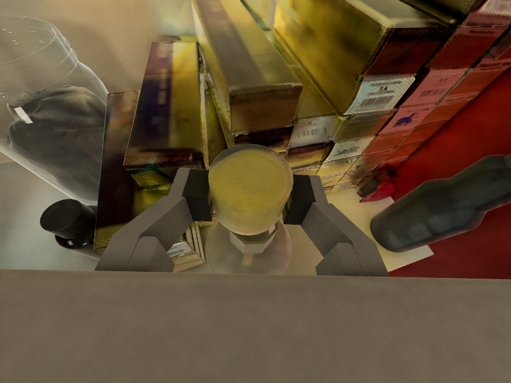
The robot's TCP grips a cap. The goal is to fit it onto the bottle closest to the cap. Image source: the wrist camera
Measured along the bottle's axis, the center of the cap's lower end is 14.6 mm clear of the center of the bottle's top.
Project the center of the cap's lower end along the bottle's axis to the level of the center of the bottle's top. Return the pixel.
(247, 215)
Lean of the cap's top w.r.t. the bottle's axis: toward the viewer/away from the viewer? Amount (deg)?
away, 0.6°
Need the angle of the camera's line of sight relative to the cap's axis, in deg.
28.7°
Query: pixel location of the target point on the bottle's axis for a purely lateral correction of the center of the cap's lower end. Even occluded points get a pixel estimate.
(255, 209)
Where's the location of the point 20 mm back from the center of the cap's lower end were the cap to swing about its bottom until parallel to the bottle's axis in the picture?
(250, 180)
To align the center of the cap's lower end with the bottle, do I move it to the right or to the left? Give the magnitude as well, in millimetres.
right, 4 mm
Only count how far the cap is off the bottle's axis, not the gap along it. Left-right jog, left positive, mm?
-4 mm
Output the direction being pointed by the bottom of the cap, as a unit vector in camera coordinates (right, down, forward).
[-0.08, 0.53, 0.84]
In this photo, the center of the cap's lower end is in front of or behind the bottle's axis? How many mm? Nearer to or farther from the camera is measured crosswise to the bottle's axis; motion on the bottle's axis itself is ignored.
behind, 3 mm
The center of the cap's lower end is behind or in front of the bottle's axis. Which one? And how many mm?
behind, 3 mm
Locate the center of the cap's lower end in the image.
(248, 203)
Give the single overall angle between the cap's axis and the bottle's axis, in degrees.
0.6°
